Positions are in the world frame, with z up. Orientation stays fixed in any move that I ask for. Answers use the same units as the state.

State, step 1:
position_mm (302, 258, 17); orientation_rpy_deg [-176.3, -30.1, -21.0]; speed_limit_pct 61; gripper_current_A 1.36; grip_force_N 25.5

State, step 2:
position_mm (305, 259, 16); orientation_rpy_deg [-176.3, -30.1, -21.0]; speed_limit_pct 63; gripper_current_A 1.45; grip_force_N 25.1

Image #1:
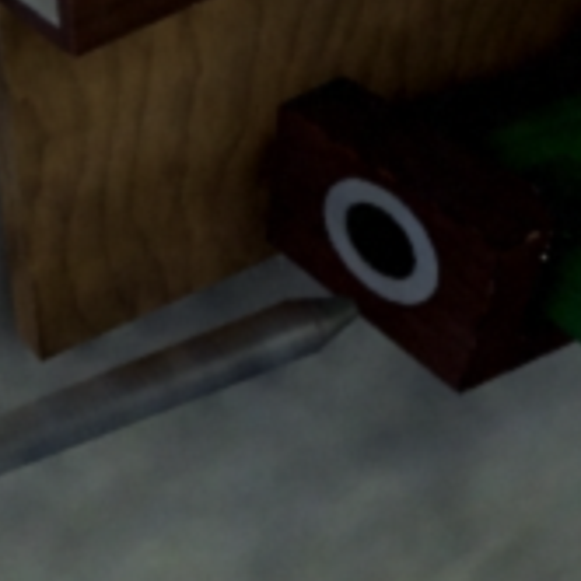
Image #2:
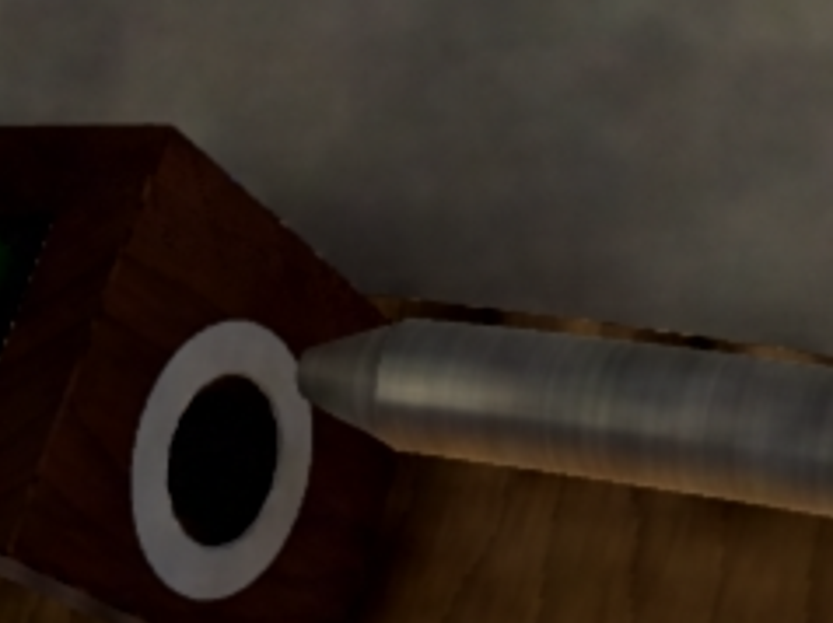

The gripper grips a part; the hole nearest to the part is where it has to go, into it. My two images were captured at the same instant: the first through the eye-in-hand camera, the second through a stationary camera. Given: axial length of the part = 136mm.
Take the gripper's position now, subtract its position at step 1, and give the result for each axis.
(3, 1, -1)
